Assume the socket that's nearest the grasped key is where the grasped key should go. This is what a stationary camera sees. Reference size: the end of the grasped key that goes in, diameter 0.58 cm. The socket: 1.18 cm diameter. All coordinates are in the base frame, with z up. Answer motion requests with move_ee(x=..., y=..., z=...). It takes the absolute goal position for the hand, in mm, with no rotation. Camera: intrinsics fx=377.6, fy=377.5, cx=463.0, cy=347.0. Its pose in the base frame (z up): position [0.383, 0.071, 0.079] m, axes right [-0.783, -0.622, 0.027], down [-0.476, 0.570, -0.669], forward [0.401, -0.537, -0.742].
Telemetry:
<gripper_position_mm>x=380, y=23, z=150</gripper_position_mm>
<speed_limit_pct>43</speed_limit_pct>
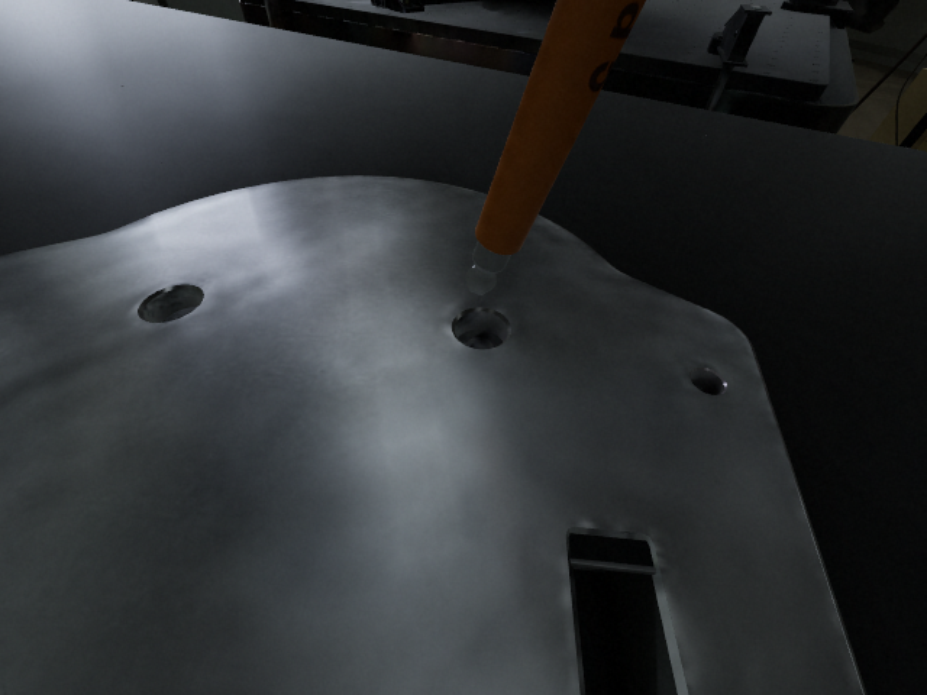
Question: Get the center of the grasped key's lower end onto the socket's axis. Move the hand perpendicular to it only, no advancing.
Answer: move_ee(x=382, y=18, z=150)
